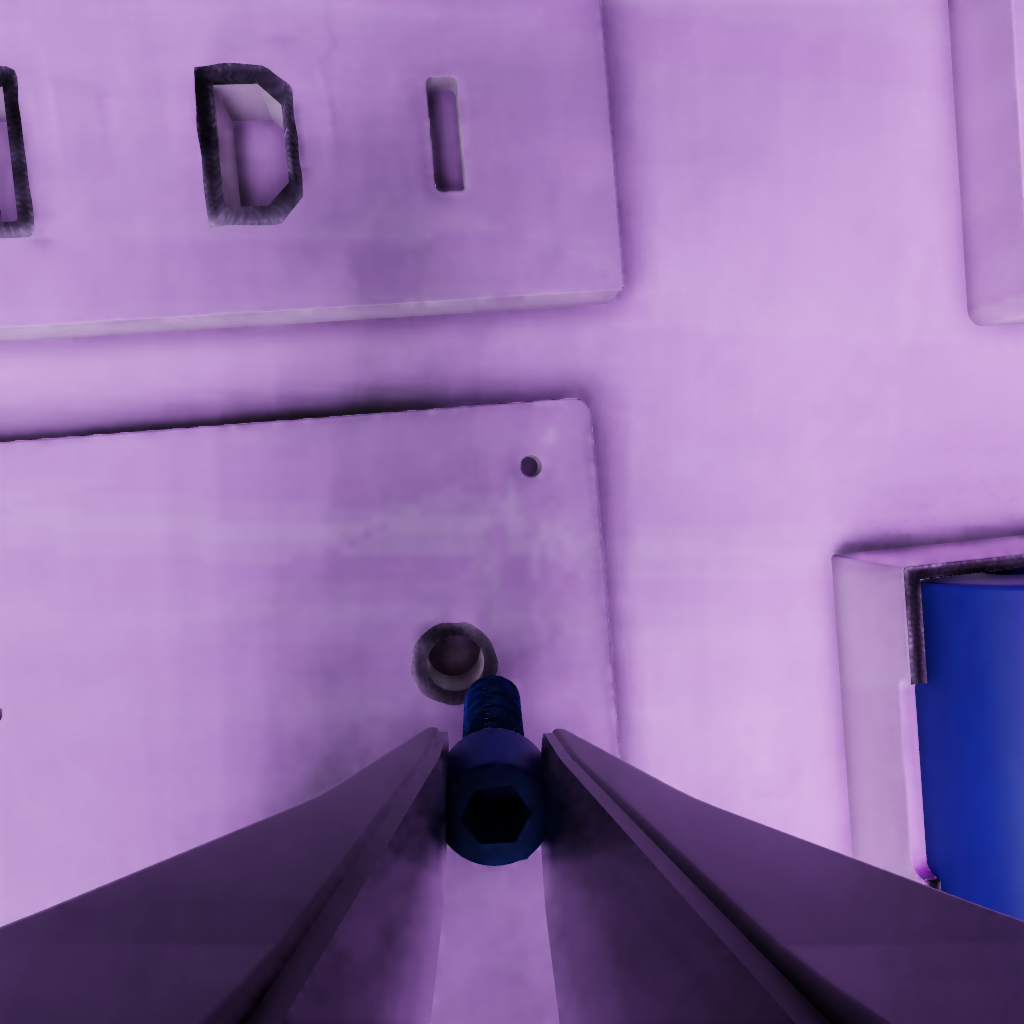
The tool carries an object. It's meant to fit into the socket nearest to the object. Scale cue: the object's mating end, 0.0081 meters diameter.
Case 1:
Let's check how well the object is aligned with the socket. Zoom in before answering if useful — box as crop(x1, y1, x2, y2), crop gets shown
crop(360, 580, 590, 810)
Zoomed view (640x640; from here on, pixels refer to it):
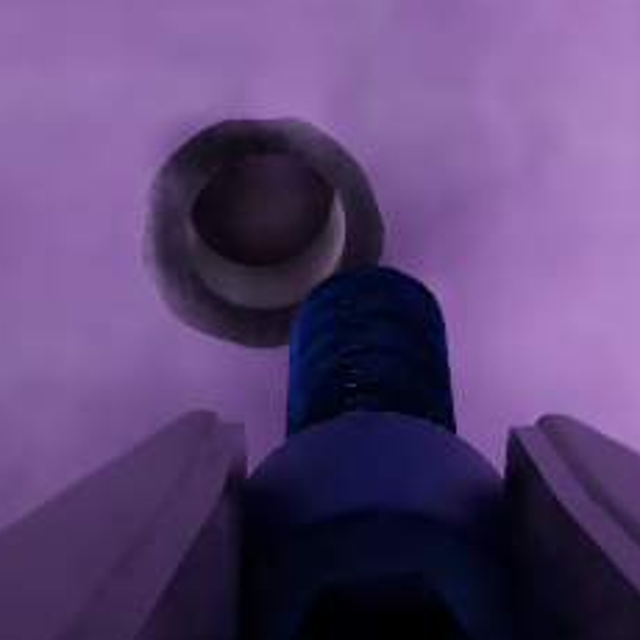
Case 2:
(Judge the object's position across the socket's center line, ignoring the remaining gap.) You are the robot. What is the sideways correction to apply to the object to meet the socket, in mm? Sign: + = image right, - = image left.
-5.0 mm
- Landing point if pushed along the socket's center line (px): (356, 295)
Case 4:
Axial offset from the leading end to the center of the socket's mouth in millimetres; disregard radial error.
Unclear from nearly end-on: probably 0 to 12 mm. A side view would settle it.
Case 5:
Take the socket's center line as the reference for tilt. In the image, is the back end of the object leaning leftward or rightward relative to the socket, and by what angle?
Leftward, 4.3°
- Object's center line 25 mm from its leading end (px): (375, 608)
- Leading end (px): (368, 334)
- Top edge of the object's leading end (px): (368, 260)
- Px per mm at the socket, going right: 18.0
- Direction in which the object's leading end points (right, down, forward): [-0.04, -0.19, 0.98]
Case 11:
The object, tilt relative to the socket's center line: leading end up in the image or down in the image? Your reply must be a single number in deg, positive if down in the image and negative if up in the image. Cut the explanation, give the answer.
-9.5
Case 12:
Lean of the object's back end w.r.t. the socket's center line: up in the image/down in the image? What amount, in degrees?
Down, 9.5 deg
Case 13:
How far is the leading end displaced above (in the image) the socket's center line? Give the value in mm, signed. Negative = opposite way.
-3.7
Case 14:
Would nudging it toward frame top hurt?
No
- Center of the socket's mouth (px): (267, 232)
